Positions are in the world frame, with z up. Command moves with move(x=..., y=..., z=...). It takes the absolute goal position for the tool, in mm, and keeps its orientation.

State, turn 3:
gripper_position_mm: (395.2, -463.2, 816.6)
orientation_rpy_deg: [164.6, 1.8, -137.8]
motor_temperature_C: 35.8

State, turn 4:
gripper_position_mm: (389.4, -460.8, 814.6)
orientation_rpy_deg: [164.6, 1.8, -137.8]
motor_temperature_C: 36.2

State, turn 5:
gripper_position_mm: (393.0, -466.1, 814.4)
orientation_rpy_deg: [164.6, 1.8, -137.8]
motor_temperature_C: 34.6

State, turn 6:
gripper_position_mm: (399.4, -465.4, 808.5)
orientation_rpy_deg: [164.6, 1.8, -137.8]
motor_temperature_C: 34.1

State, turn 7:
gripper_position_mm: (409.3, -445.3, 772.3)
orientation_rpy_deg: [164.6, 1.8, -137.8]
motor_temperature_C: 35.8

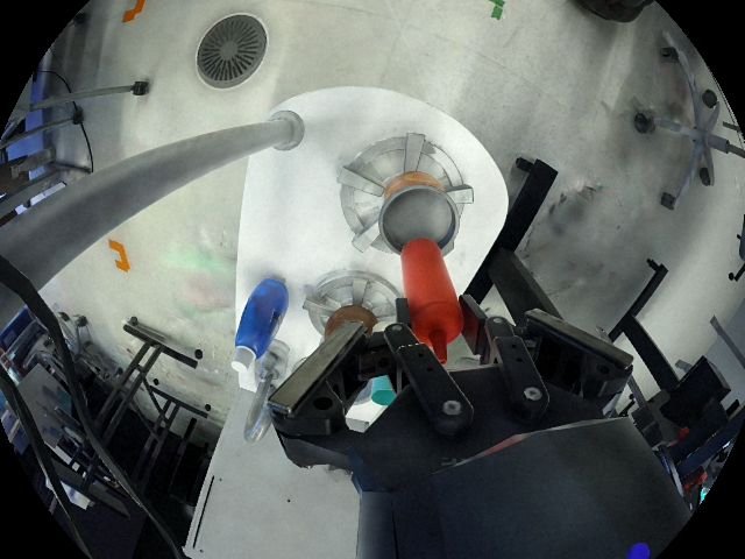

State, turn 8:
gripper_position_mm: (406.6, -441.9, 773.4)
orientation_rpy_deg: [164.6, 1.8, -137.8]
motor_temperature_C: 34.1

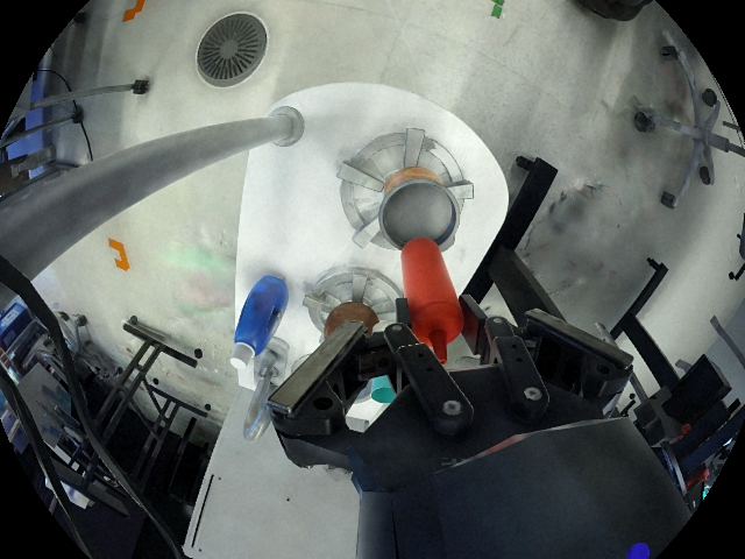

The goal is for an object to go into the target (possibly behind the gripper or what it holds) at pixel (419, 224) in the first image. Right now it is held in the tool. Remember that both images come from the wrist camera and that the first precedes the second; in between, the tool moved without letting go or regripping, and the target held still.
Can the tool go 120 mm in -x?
move(x=286.6, y=-441.9, z=773.4)
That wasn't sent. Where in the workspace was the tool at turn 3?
(395.2, -463.2, 816.6)
